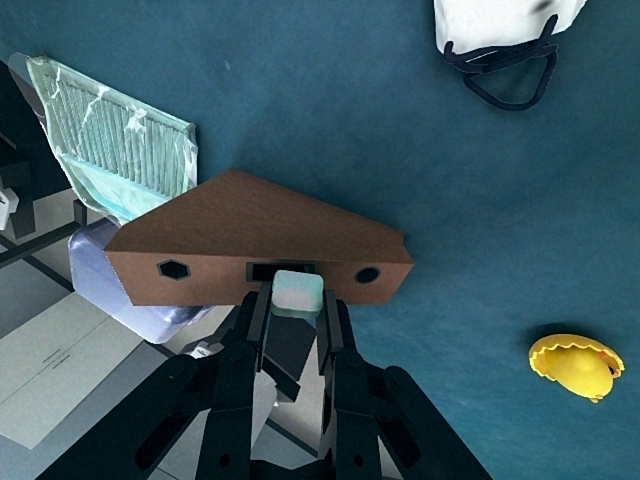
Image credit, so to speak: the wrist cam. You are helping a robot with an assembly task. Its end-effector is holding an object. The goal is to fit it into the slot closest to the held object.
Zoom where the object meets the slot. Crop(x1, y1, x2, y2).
crop(190, 220, 370, 400)
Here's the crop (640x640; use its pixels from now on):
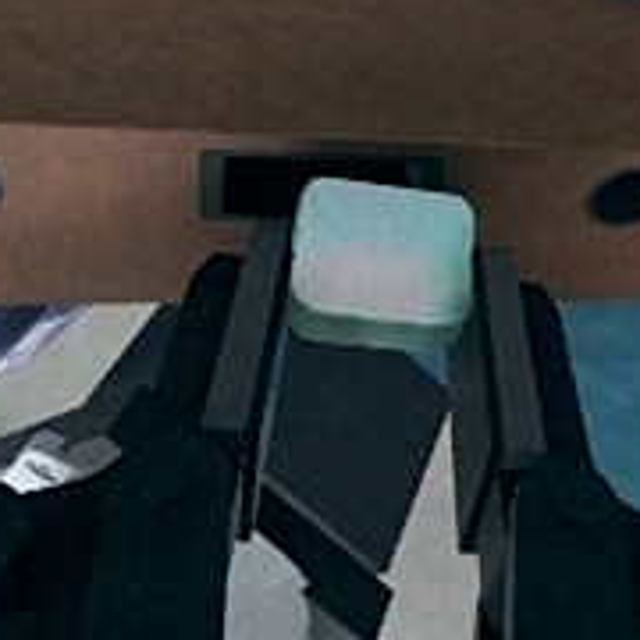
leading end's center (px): (385, 203)
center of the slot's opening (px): (322, 189)
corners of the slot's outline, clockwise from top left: (223, 156), (425, 163), (410, 218), (220, 214)
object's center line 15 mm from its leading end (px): (378, 289)
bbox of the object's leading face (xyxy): [301, 174, 471, 229]
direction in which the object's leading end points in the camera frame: [0.01, -0.73, 0.68]
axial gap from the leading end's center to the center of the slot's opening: 3.5 mm
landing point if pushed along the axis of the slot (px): (384, 186)
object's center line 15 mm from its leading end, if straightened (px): (393, 284)

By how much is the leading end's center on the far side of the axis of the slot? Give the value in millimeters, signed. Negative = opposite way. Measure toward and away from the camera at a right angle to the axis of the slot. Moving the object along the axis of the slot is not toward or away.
0.5

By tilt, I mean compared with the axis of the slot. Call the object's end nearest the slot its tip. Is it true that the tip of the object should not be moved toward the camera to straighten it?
Yes

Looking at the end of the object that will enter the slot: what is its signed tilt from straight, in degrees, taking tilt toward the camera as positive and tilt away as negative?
5°

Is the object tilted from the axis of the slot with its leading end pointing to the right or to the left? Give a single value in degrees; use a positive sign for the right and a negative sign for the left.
8
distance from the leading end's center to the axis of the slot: 9.8 mm
